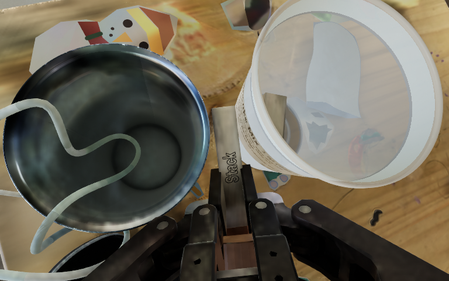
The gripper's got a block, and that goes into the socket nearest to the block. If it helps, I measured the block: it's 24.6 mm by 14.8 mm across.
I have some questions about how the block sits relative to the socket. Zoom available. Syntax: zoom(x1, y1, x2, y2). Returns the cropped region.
zoom(140, 90, 310, 260)
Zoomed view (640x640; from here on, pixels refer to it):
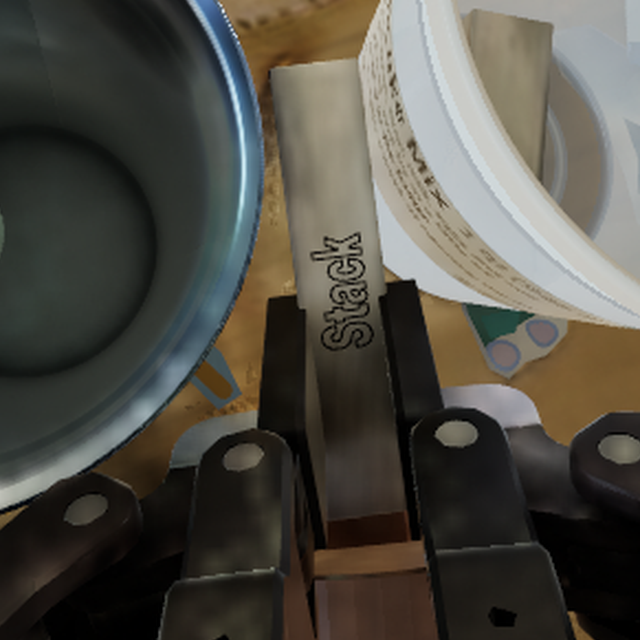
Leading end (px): (363, 489)
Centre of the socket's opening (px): (366, 526)
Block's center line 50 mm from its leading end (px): (328, 212)
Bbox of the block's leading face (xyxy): [319, 461, 414, 523]
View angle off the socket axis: 78 deg
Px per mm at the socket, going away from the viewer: 1.3
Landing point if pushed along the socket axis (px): (366, 526)
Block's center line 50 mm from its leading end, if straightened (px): (340, 213)
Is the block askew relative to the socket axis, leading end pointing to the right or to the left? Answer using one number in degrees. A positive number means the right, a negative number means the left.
+2
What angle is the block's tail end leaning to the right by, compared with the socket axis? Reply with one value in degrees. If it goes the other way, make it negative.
-2
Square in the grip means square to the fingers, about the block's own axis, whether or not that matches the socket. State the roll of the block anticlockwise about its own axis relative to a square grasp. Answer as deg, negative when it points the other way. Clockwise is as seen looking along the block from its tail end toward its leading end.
+5
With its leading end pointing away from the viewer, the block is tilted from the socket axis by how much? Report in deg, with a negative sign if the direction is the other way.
+11
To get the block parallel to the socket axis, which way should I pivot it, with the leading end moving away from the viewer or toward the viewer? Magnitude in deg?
Toward, 11 deg
